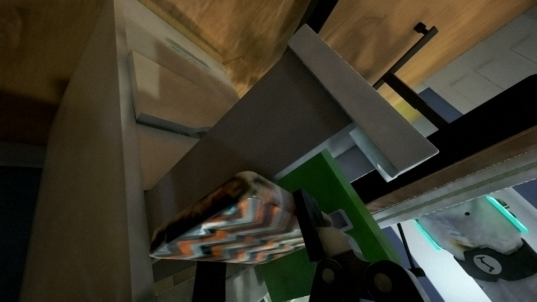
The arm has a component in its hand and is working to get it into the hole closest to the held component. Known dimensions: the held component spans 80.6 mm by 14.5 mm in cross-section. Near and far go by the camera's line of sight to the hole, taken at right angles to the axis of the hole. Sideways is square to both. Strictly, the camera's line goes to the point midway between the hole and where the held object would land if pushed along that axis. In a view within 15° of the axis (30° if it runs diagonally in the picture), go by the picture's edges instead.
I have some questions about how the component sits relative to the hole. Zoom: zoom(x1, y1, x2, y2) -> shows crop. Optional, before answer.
zoom(170, 62, 410, 302)
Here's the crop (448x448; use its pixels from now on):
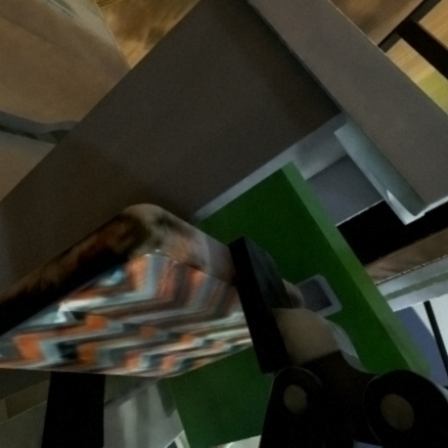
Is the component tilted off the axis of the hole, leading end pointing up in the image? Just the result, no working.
No
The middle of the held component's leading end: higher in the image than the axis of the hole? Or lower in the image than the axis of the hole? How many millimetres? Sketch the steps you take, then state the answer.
Leading end at (233, 335), hole at (259, 322)
Gap along the axis ≈ 28.5 mm
Pushed straight in, it lands at (259, 319)
Its miss has a component of 2.5 px up in the image
Scale that way ≈ 2.06 px/mm
Offset = 2.5 / 2.06 = 1.2 mm
Final answer: Higher, 1.2 mm
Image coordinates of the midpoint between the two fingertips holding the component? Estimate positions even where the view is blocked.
(154, 273)
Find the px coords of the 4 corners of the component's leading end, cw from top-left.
(171, 345), (296, 289), (311, 322), (176, 377)
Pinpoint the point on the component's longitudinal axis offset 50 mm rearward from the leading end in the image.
(167, 319)
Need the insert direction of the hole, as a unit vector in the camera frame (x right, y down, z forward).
[0.62, 0.10, 0.77]
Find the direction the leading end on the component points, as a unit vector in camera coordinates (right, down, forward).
[0.60, 0.46, 0.65]
